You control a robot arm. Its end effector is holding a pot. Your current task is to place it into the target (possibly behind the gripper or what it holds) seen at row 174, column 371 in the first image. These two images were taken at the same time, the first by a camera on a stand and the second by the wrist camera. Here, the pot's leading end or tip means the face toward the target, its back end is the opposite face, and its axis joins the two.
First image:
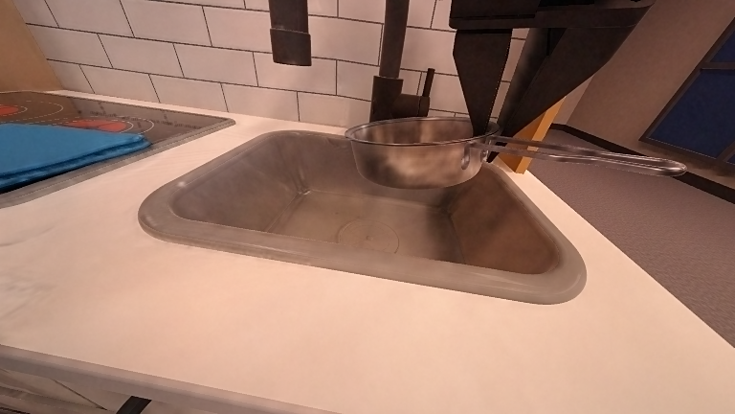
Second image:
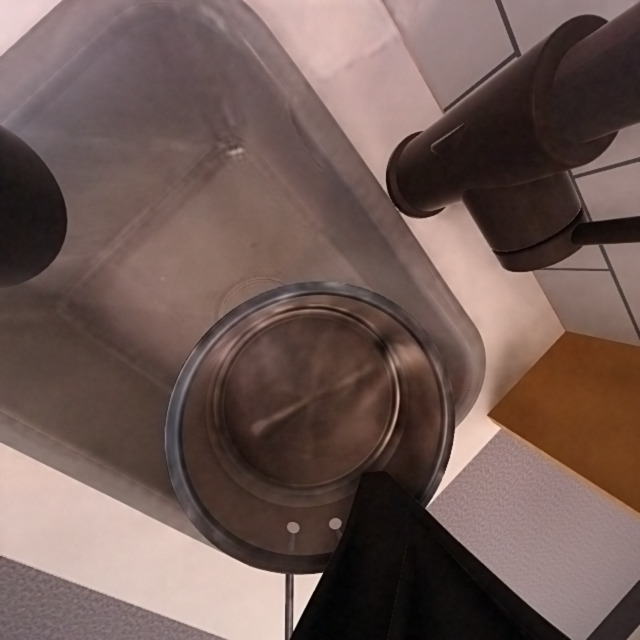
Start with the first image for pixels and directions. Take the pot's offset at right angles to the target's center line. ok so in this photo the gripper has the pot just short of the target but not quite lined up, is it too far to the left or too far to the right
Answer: too far to the right

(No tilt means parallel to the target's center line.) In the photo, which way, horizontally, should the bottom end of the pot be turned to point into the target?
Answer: Left

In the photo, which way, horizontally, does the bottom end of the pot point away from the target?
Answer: Right

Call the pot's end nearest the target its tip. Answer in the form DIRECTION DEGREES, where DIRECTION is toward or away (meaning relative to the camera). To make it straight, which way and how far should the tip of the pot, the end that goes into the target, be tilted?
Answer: away 3.8

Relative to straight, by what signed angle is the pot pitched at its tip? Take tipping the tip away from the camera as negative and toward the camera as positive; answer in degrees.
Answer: +3.8°
